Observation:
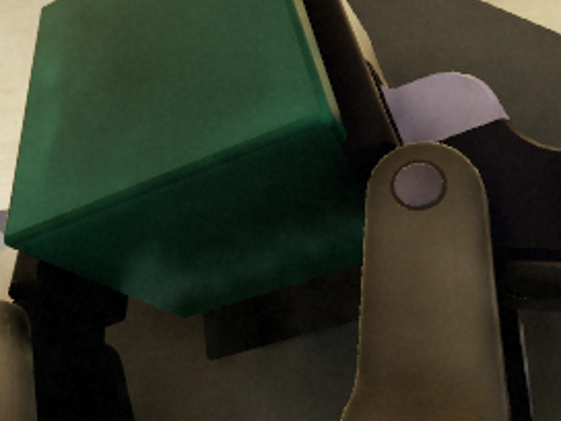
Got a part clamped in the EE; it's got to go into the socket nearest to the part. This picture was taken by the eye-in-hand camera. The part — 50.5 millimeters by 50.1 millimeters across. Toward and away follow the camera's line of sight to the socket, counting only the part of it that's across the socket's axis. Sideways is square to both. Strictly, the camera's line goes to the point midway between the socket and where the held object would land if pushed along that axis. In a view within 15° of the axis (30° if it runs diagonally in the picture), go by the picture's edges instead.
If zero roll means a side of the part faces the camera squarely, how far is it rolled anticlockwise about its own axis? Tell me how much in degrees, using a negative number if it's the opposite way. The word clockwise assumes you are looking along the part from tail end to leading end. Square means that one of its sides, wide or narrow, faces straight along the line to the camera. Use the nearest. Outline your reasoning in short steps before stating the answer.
Across its leading end, its midline runs from [176, 207] to [375, 131]
Square to the camera, that would run from [192, 254] to [345, 92]
So it's rolled about 29° clockwise
Answer: -29
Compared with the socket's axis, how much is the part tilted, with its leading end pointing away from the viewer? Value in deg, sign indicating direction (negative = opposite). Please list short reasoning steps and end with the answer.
Leading end at [270, 171]
50 mm back along its center line: [146, 47]
If it were straight, that would be at [146, 49]
The difference has a component of 1.5 px away from the viewer
At about 3.88 px/mm, that's 1.5 / 3.88 = 0.4 mm
Its tail end leans asin(0.4 / 50) = 0° that way
Answer: 0
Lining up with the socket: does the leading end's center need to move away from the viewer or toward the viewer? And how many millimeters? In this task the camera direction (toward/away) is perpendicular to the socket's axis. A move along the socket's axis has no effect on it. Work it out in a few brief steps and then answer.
Leading end at [270, 171], socket at [298, 197]
Gap along the axis ≈ 9.2 mm
Pushed straight in, it lands at [286, 186]
Its miss has a component of 16.4 px away from the viewer
Scale that way ≈ 3.82 px/mm
Offset = 16.4 / 3.82 = 4.3 mm
Answer: toward, 4.3 mm
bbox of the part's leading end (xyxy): [170, 46, 420, 322]
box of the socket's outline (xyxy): [186, 60, 469, 363]
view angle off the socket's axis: 29°
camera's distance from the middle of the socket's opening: 12.9 cm
